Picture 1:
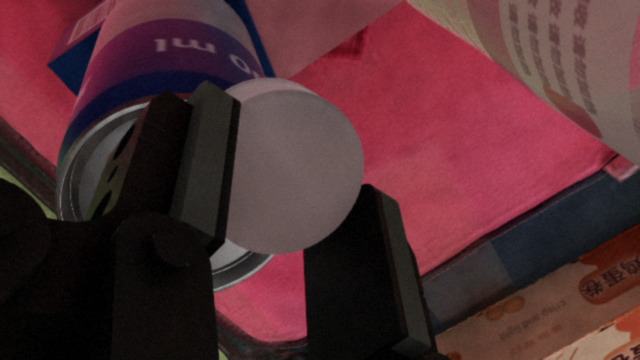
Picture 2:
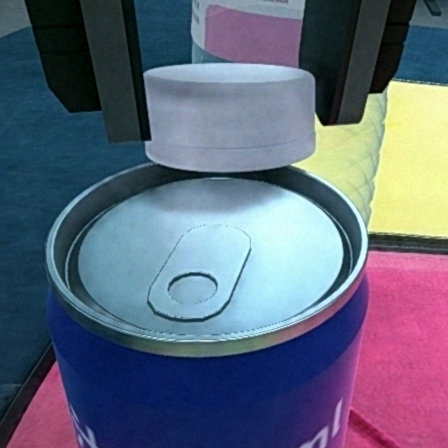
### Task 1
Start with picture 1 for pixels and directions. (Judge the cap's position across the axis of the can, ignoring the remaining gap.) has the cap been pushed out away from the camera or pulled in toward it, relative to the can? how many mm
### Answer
pulled in toward the camera, 11.5 mm
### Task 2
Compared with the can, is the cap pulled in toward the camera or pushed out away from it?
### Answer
Pulled in
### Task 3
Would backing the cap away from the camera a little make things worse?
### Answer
No
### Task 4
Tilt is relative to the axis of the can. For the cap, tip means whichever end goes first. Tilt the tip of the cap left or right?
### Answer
Right
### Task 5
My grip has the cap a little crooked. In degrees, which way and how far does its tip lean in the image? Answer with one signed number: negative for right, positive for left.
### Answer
9°
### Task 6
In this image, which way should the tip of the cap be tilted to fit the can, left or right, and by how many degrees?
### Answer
Right, 9 degrees
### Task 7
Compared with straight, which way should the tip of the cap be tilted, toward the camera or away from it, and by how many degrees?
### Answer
Toward the camera, 10°
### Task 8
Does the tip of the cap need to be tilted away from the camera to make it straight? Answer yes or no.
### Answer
no
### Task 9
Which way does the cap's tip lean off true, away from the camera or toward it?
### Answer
Away
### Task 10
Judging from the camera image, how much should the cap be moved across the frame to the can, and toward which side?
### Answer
19.0 mm toward the left
